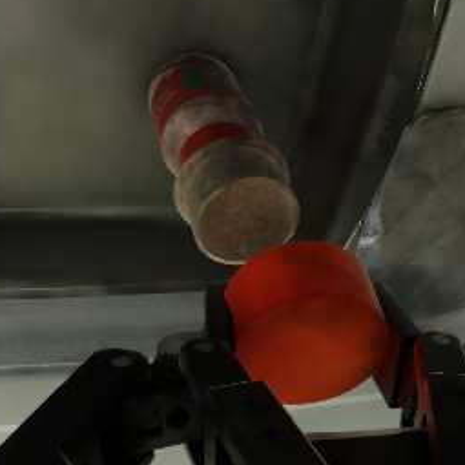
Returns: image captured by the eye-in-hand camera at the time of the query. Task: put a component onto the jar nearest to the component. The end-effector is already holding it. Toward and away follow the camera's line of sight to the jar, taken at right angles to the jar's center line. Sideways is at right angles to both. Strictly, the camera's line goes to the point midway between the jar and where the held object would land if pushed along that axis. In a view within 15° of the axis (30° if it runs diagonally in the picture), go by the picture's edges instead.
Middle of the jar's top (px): (248, 223)
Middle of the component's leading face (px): (297, 299)
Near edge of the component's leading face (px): (274, 245)
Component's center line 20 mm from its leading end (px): (309, 351)
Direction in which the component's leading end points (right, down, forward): [-0.05, -0.65, 0.76]
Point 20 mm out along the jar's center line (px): (264, 260)
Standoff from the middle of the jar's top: 43.9 mm
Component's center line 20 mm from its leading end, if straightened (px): (320, 350)
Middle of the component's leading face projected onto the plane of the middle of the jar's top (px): (255, 211)

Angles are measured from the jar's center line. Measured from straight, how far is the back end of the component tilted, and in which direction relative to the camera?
5°, toward the camera

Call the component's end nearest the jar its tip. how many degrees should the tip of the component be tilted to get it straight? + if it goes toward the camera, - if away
+5°

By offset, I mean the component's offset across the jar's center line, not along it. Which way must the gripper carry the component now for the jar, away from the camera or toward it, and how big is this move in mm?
Away from the camera, 3.7 mm.

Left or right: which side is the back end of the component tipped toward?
Left

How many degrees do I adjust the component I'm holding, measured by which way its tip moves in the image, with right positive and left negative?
-8°
